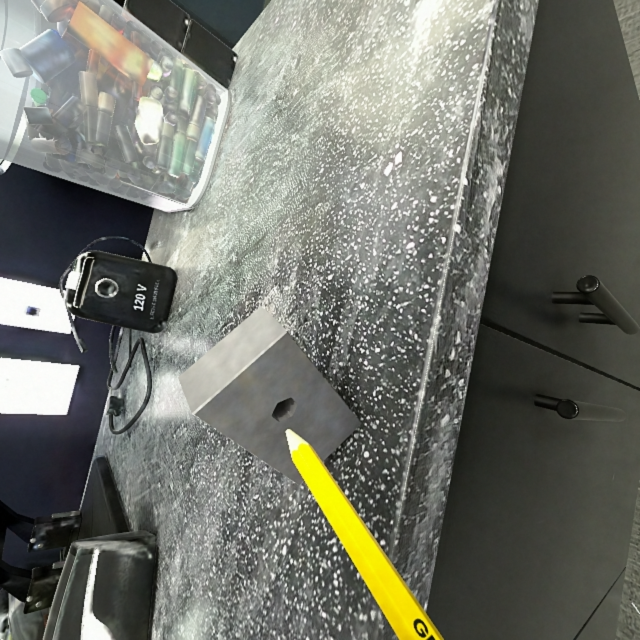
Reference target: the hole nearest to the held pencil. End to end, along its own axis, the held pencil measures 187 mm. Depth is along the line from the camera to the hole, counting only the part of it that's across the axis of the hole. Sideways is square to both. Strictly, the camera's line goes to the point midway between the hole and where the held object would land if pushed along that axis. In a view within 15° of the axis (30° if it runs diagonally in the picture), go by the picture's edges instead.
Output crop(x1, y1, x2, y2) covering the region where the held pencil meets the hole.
crop(230, 380, 360, 510)
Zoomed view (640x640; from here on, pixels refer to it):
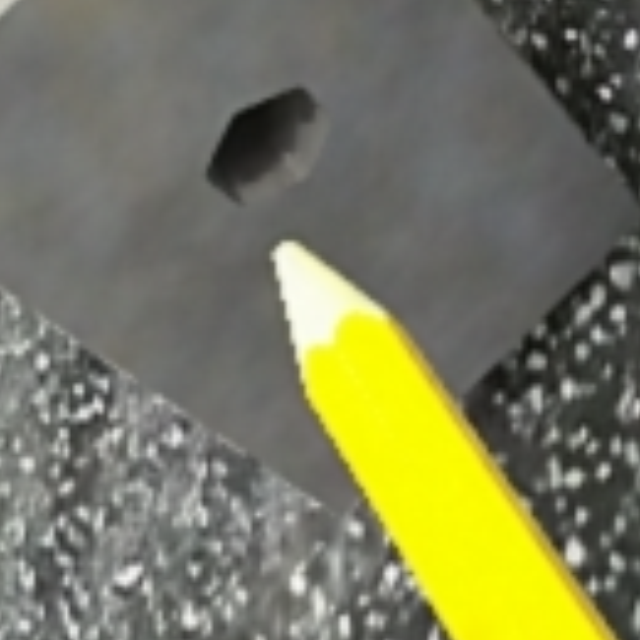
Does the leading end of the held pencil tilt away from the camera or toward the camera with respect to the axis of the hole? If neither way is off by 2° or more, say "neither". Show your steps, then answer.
If it were straight, the held pencil would be seen about 51° from end-on
It's seen about 50° from end-on
Its back end leans 51 - 50 = 1° toward the camera, so its leading end points away from the camera
Answer: neither
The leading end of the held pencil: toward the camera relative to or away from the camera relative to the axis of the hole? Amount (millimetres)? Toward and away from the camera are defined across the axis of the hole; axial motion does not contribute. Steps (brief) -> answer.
Leading end at [284, 248], hole at [270, 146]
Gap along the axis ≈ 10.7 mm
Pushed straight in, it lands at [219, 154]
Its miss has a component of 24.7 px toward the camera
Scale that way ≈ 9.07 px/mm
Offset = 24.7 / 9.07 = 2.7 mm
Answer: 2.7 mm toward
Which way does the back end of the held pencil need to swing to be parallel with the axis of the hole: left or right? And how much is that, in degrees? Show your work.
Leading end at [284, 248]
30 mm back along its center line: [511, 603]
If it were straight, that would be at [524, 596]
The difference has a component of 14.3 px left
At about 18.62 px/mm, that's 14.3 / 18.62 = 0.8 mm
Its back end leans asin(0.8 / 30) = 2° that way, so its leading end points right
Answer: 2° right
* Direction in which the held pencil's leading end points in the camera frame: [-0.50, -0.41, 0.76]
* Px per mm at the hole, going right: 13.5
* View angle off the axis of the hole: 48°
